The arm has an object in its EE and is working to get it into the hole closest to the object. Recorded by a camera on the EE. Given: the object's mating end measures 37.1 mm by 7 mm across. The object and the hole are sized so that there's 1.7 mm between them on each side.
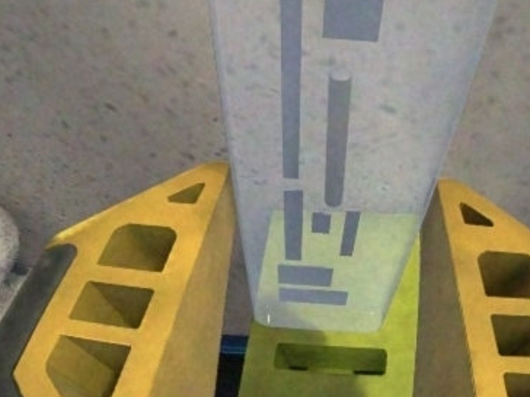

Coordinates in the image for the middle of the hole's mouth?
[330, 359]
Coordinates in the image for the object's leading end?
[318, 320]
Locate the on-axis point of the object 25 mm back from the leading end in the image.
[321, 285]
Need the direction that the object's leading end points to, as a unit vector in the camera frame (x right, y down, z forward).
[-0.02, 0.57, 0.82]
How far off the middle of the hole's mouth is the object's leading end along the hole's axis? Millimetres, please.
36.7 mm
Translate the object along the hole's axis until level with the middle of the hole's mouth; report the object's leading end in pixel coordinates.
[329, 360]
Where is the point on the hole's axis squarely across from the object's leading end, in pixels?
[318, 320]
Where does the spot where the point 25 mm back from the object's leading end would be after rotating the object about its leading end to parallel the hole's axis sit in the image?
[307, 283]
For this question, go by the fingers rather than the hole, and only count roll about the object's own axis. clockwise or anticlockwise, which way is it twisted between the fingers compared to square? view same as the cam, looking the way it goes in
anticlockwise
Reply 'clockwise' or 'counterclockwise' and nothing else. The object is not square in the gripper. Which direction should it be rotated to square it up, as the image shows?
clockwise
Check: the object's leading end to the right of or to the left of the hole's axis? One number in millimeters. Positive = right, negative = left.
-0.3
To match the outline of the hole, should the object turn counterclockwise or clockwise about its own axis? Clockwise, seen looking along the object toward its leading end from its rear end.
Clockwise
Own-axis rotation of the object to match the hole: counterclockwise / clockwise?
Clockwise
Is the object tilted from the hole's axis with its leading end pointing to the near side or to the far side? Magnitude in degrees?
Far side, 3.7°
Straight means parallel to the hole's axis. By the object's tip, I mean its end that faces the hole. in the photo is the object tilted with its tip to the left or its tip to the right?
left
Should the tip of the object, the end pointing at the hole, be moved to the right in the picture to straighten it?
Yes
